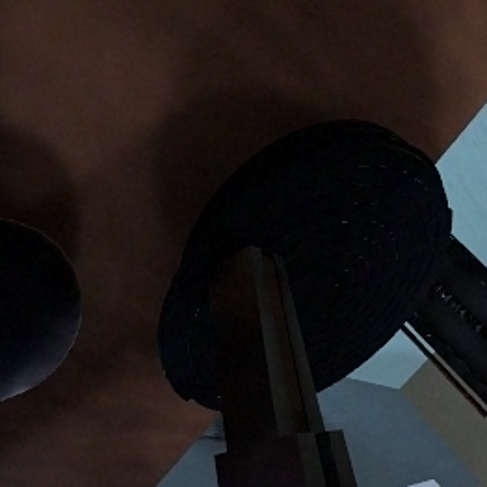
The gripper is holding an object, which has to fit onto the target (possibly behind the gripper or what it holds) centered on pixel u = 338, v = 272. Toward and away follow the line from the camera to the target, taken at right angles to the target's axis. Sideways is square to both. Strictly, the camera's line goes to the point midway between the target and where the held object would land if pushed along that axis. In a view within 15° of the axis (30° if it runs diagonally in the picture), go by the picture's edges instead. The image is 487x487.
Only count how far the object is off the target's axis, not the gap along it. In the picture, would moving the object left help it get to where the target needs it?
No
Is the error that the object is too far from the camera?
No
